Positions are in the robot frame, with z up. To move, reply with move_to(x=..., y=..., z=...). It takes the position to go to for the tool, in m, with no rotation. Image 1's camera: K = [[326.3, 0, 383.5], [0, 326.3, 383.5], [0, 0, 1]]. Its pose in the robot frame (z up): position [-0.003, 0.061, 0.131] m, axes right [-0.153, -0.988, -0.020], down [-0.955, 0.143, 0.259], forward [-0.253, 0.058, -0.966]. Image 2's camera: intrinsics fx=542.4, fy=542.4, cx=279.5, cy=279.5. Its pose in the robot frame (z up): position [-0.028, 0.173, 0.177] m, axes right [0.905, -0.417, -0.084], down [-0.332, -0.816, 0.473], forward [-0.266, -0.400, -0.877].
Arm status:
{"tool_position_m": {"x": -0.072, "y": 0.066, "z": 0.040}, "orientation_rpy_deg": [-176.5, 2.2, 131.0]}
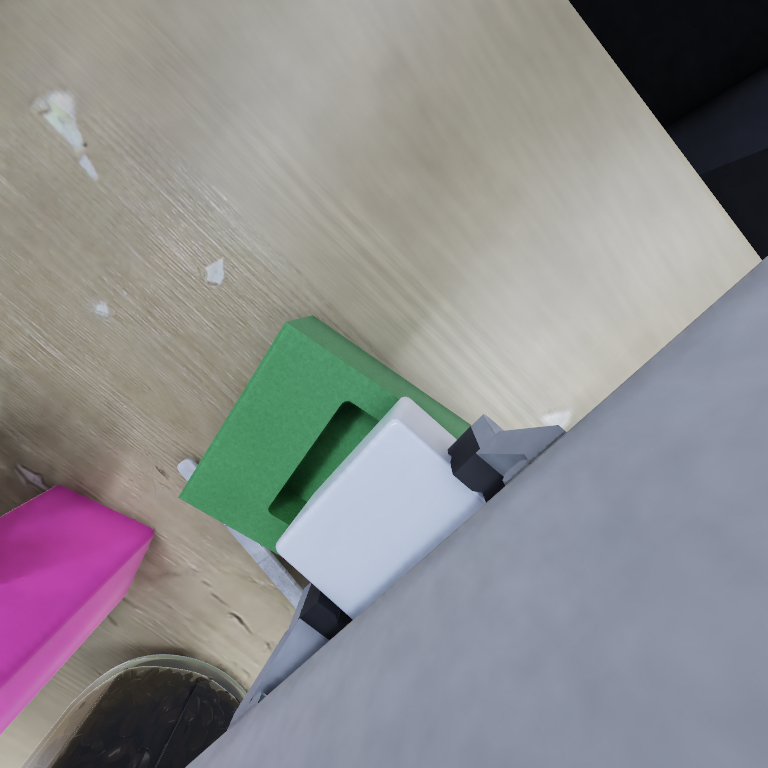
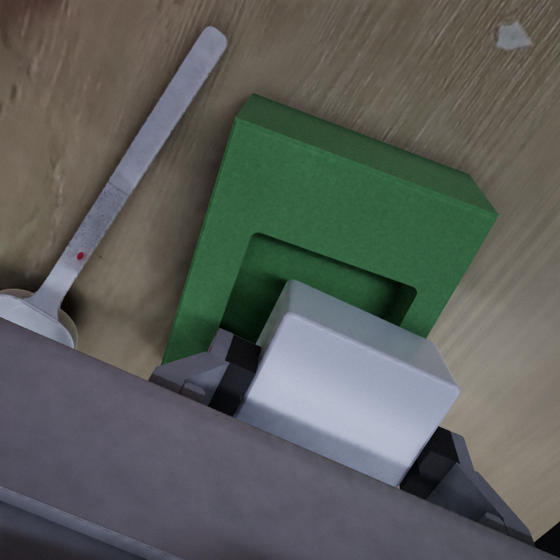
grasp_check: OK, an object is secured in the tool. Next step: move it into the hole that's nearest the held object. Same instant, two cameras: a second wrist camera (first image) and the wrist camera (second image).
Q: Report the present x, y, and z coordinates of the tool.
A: {"x": -0.072, "y": 0.066, "z": 0.040}

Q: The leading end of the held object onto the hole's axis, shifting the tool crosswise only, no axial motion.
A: move_to(x=-0.073, y=0.083, z=0.040)

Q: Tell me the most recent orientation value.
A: [-176.5, 2.2, 131.0]
